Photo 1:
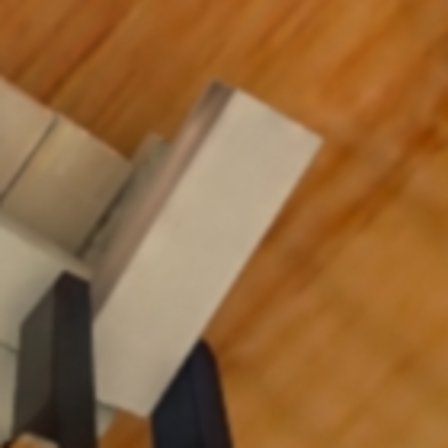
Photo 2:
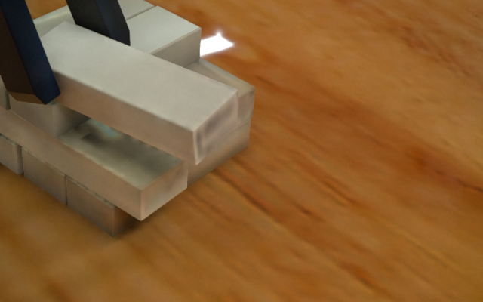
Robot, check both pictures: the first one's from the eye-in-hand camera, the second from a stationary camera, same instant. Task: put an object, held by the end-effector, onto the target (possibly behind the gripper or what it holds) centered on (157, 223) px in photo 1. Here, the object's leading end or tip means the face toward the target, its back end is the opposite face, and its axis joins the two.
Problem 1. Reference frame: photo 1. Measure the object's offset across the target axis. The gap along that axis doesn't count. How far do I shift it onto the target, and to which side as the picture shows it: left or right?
1 mm to the right
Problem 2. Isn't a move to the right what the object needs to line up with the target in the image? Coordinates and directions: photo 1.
Yes
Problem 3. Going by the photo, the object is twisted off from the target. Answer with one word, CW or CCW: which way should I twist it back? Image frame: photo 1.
CW
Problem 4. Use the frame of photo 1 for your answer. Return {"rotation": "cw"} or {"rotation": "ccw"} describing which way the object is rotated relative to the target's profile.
{"rotation": "ccw"}
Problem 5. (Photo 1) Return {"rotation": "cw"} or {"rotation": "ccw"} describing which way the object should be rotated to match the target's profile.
{"rotation": "cw"}
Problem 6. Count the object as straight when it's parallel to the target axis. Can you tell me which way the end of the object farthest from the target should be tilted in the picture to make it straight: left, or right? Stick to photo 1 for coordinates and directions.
Left
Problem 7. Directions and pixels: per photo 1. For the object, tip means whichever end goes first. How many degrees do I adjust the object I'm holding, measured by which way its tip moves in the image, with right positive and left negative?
4°
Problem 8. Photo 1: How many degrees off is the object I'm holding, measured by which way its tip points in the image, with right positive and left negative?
-4°
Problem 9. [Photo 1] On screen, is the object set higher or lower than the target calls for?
higher
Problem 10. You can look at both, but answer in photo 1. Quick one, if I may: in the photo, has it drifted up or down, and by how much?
Up, 2 mm
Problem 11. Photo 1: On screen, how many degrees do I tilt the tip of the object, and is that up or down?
6°, down
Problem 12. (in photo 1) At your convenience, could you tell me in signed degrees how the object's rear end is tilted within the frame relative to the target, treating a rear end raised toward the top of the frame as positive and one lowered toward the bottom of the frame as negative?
-6°
